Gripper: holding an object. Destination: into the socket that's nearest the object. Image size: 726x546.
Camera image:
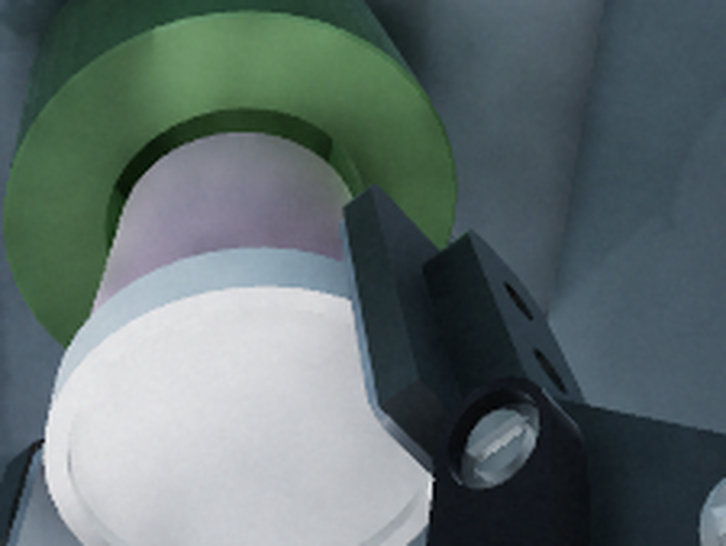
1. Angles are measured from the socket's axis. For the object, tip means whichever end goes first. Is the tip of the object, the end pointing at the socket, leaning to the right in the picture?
Yes
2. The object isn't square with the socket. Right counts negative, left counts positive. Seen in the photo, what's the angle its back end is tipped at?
4°
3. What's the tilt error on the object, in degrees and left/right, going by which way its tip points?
4° right
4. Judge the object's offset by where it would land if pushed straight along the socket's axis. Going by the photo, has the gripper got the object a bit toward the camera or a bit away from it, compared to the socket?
A bit toward the camera, 2.1 mm.
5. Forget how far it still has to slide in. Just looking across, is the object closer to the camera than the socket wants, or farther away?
closer
